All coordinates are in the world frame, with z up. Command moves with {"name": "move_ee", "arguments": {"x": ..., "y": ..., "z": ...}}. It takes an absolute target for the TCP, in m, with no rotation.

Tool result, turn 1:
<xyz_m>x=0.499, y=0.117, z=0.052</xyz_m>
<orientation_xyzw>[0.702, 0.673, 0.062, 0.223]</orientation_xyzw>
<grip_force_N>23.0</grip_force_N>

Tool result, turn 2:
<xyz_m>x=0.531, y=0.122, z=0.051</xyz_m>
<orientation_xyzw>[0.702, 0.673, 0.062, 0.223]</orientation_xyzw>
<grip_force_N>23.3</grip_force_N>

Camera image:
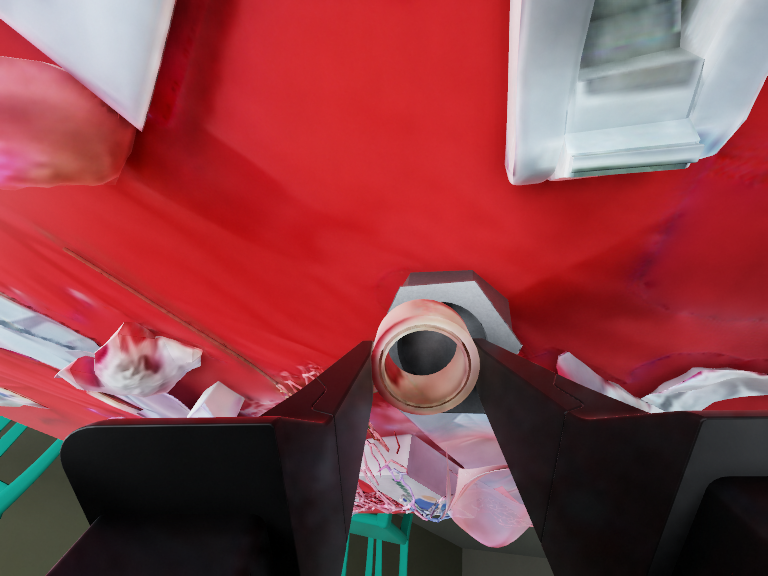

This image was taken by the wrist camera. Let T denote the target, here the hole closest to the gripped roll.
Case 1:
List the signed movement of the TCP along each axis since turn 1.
x=0.032, y=0.005, z=-0.001

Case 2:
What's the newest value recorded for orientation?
[0.702, 0.673, 0.062, 0.223]

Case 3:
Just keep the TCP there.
{"name": "move_ee", "arguments": {"x": 0.531, "y": 0.122, "z": 0.051}}
